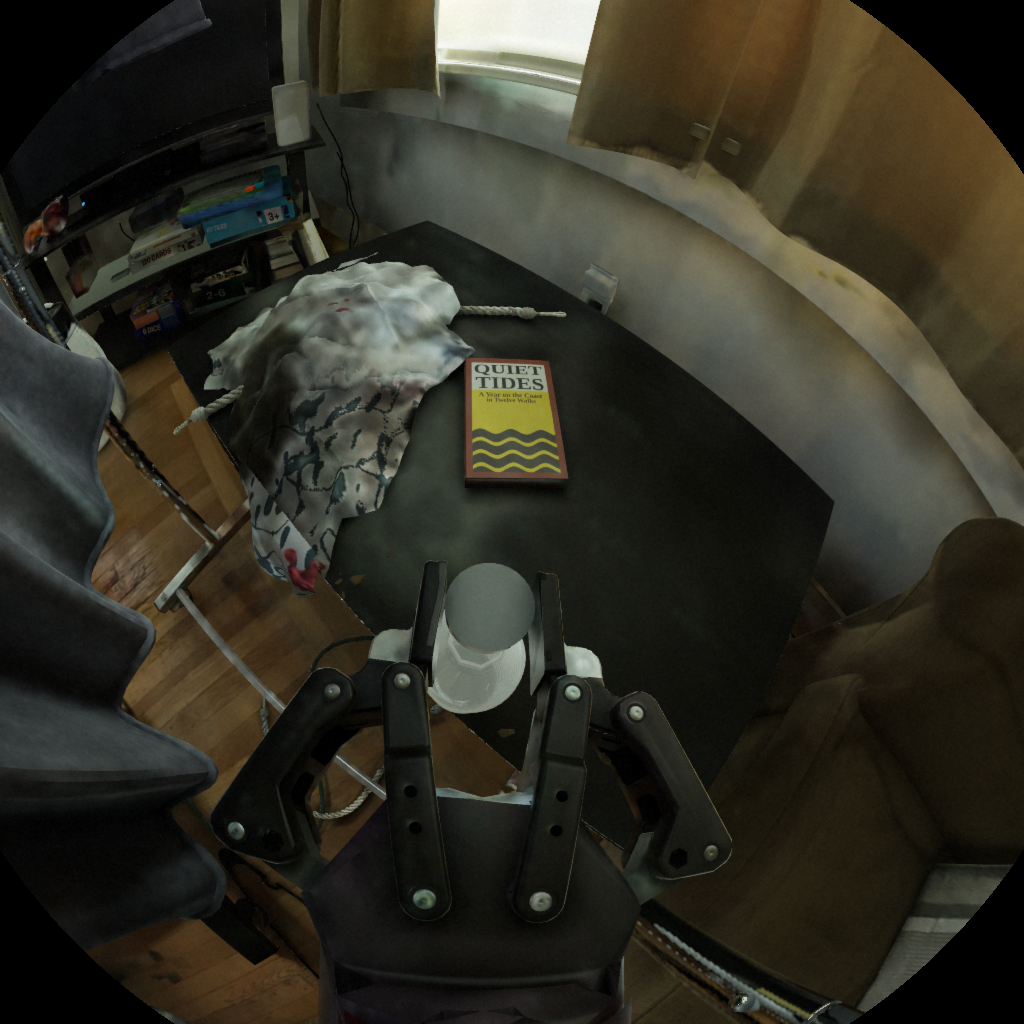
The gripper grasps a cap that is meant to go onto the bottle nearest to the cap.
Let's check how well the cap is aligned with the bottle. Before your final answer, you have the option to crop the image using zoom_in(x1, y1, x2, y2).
zoom_in(420, 570, 570, 720)
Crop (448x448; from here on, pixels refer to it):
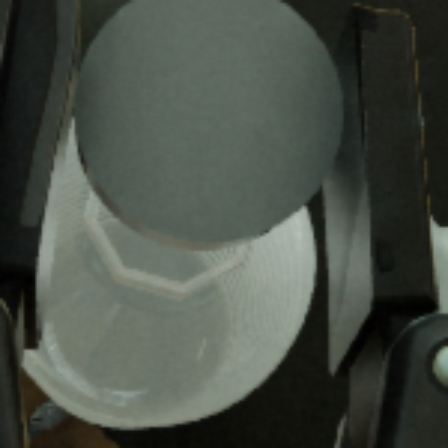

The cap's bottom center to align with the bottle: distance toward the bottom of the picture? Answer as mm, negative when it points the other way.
4

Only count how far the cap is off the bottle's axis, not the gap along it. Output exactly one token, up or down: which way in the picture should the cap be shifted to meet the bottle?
down

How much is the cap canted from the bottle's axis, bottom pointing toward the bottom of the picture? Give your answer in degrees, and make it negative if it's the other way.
-4

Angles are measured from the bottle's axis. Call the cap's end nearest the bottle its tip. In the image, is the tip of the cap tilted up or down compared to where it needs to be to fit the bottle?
up

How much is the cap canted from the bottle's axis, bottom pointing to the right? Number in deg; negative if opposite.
0

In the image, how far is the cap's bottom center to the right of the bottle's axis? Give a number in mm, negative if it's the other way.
1

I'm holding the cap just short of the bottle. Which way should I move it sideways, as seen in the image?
Left.

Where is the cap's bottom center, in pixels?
(200, 127)

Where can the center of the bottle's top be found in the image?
(172, 206)

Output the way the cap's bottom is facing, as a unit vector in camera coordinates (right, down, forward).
[-0.14, 0.40, 0.91]

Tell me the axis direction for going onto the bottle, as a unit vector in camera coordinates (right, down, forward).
[-0.15, 0.46, 0.88]

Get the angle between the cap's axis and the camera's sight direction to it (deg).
11

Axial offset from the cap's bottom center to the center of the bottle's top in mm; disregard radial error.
Can't tell exactly when looking along the axis: roughly 16 to 35 mm. A look from the side would settle it.

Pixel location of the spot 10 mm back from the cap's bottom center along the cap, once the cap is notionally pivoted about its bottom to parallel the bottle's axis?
(209, 105)

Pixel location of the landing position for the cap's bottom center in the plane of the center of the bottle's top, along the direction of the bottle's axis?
(181, 176)
